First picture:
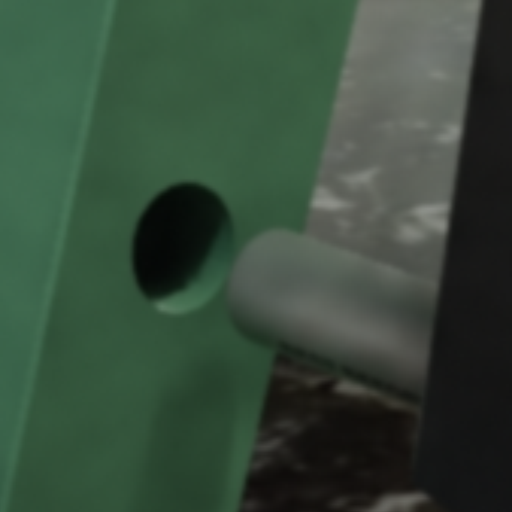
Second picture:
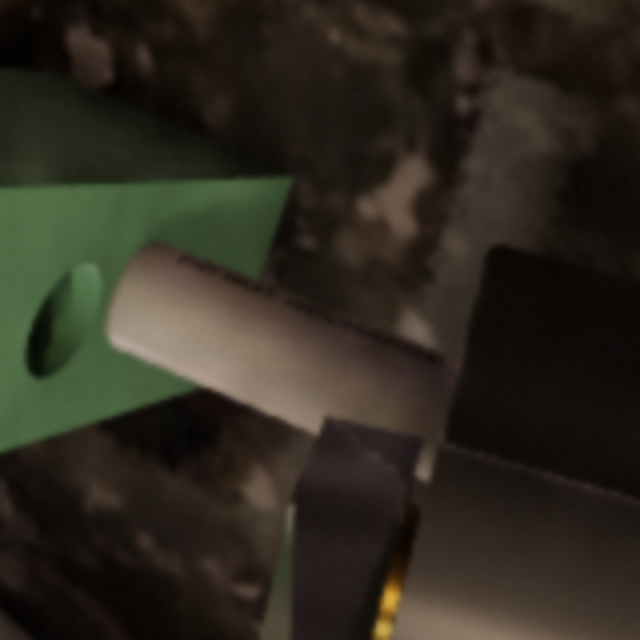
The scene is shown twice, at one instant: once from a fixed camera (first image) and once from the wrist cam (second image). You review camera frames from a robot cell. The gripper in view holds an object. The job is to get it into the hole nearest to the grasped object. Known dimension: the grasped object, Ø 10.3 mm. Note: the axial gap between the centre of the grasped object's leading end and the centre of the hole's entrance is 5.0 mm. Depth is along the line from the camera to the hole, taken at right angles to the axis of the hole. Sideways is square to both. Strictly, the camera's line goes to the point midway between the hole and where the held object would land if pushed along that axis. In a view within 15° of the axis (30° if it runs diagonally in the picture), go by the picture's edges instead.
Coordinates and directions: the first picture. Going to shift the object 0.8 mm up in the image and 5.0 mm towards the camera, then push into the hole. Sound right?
No. Tilt the object's back end 2° up in the image and 3° towards the camera, pivoting on its leading end. Then make that move, and slide it straight in.
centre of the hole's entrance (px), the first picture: [184, 248]
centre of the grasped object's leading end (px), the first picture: [264, 284]
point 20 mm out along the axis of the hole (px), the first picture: [356, 303]
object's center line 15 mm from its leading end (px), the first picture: [395, 334]
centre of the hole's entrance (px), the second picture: [64, 321]
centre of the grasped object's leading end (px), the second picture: [131, 291]
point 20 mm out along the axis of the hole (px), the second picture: [245, 412]
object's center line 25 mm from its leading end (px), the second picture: [376, 392]
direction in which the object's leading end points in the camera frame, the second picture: [-0.90, -0.27, 0.35]
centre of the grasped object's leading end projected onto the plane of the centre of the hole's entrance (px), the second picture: [88, 270]
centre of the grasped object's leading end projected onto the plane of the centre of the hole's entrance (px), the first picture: [223, 270]
